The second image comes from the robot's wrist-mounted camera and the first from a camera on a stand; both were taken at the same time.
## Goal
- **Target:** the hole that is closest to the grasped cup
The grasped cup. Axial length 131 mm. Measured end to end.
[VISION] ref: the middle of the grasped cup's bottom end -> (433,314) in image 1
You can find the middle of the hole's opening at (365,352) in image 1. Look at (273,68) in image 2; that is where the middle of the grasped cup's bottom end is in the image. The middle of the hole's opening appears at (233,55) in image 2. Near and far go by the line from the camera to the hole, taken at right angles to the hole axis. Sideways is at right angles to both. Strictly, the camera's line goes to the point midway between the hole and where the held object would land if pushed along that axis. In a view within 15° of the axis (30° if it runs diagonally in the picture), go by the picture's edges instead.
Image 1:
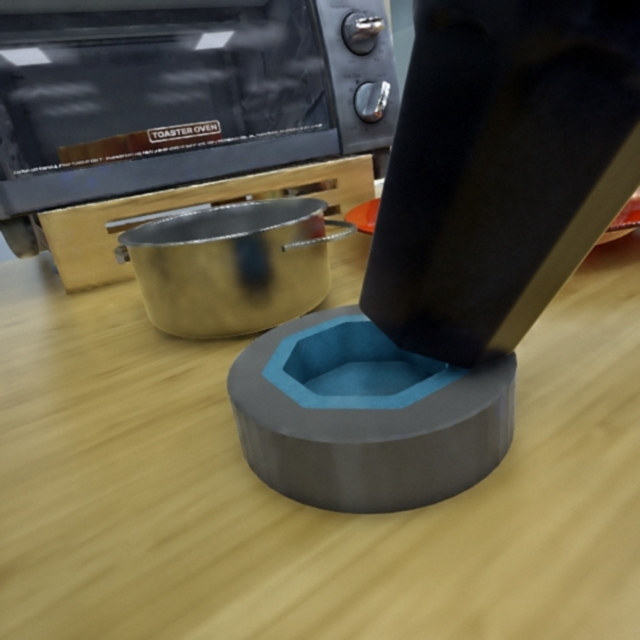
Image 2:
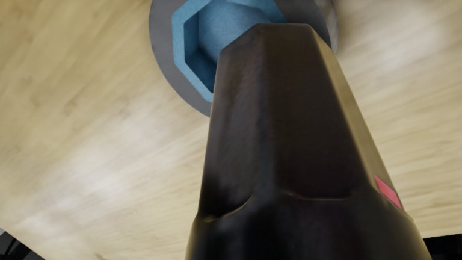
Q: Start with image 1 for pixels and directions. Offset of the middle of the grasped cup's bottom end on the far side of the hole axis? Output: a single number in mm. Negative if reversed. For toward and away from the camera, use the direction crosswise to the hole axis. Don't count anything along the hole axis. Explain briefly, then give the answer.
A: Image 1: leading end at (433,314), hole at (365,352)
Image 2: leading end at (273,68), hole at (233,55)
Let g be the gap along the axis, d the offset away from image 1's camera, and s the offset to the right in image 1
s ≈ 23.4 mm
In image 1 it looks 10.2 mm out along the axis: 0.89 g + 0.45 d - 0.04 s = 10.2
In image 2 it looks -6.3 mm out along the axis: 0.58 g - 0.7 d - 0.42 s = -6.3
Solving: g = 10.6 mm, d = 3.8 mm
Answer: 3.8
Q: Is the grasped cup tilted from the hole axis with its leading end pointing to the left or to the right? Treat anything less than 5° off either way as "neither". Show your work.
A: Leading end at (433,314)
50 mm back along its center line: (499,166)
If it were straight, that would be at (427,155)
The difference has a component of 67.3 px to the right
At about 3.76 px/mm, that's 67.3 / 3.76 = 17.9 mm
Its back end leans asin(17.9 / 50) = 21° that way, so its leading end points to the left
Answer: left
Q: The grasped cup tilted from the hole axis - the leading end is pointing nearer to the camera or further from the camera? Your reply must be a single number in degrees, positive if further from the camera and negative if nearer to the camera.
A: 12
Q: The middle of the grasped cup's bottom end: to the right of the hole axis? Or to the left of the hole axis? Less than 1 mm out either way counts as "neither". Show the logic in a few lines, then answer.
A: Leading end at (433,314), hole at (365,352)
Gap along the axis ≈ 10.6 mm
Pushed straight in, it lands at (434,343)
Its miss has a component of 69.8 px to the right
Scale that way ≈ 2.98 px/mm
Offset = 69.8 / 2.98 = 23.4 mm
Answer: right
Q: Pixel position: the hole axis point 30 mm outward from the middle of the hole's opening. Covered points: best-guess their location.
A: (356,268)
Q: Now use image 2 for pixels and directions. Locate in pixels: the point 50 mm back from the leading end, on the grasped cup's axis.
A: (287,164)
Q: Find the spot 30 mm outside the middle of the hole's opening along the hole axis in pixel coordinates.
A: (209,88)
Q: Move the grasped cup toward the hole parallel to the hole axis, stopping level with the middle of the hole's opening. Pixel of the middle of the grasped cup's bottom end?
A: (279,57)
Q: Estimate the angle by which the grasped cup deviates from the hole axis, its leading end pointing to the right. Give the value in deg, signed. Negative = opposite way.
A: -24
